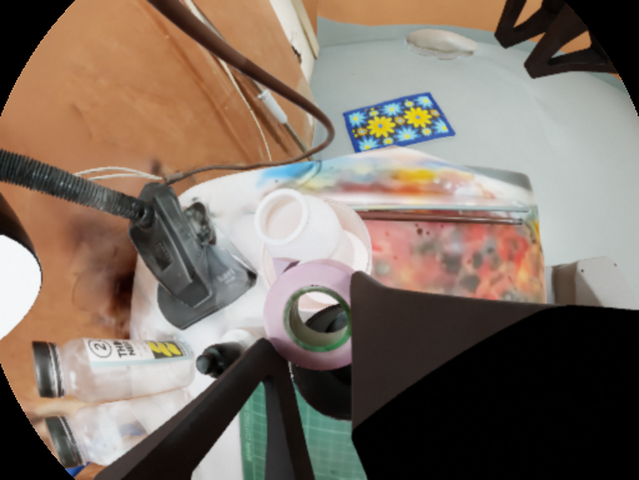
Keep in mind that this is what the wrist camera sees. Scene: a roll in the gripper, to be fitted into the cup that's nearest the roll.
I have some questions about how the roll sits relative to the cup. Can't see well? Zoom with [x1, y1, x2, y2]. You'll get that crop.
[120, 110, 490, 480]
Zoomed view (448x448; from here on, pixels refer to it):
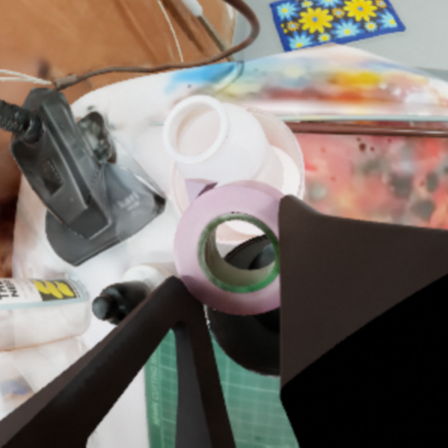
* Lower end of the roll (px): (247, 239)
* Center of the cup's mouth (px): (279, 310)
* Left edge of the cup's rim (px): (207, 305)
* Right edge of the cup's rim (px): (356, 308)
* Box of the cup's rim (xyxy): [207, 235, 356, 376]
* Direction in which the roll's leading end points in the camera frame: [0.22, 0.03, 0.98]
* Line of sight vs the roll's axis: 19°
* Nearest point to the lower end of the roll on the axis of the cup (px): (270, 321)
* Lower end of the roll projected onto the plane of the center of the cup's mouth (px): (259, 239)
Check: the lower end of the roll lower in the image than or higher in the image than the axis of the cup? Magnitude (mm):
Higher, 30 mm
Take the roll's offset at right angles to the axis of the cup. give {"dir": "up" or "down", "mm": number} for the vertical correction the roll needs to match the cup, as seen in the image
{"dir": "down", "mm": 30}
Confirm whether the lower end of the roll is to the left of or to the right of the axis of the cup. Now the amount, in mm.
Left, 8 mm
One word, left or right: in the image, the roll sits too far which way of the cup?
left
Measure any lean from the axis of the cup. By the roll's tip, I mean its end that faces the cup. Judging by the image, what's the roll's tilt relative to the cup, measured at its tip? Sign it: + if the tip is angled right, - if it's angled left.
-3°
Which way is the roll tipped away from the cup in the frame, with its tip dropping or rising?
rising
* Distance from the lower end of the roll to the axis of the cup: 31 mm
